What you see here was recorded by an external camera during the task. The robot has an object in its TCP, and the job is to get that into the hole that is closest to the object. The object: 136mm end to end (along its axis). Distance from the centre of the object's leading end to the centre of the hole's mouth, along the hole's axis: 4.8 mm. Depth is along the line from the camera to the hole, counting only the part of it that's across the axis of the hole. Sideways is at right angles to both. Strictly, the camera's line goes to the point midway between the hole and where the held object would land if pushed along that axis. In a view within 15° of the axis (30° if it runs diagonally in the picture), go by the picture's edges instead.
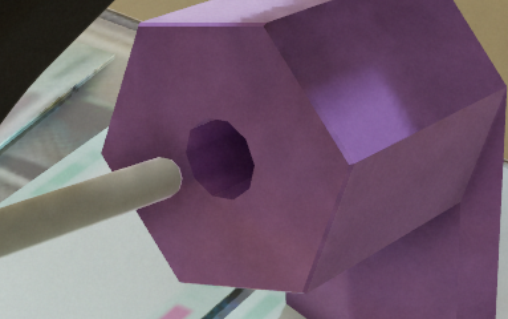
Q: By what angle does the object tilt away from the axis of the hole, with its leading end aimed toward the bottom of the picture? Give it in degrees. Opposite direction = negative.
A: 4

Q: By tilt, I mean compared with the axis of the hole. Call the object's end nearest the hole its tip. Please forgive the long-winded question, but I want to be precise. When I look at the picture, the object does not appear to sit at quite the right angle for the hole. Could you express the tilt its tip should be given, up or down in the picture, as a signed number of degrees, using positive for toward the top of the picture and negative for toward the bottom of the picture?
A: +4°

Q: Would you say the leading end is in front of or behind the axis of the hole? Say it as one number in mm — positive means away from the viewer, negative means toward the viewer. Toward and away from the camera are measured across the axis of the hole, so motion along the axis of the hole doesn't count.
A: 4.7

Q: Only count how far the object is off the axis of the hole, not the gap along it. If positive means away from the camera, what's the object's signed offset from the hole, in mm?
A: +4.7 mm

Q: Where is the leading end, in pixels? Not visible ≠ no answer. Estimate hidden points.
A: (168, 175)

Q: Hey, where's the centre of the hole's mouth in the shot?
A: (219, 158)

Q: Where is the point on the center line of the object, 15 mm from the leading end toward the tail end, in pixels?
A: (82, 204)

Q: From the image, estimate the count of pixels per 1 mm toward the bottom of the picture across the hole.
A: 7.7

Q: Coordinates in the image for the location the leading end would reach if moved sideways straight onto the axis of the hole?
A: (195, 169)

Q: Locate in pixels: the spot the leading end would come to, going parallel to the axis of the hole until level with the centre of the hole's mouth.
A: (193, 164)
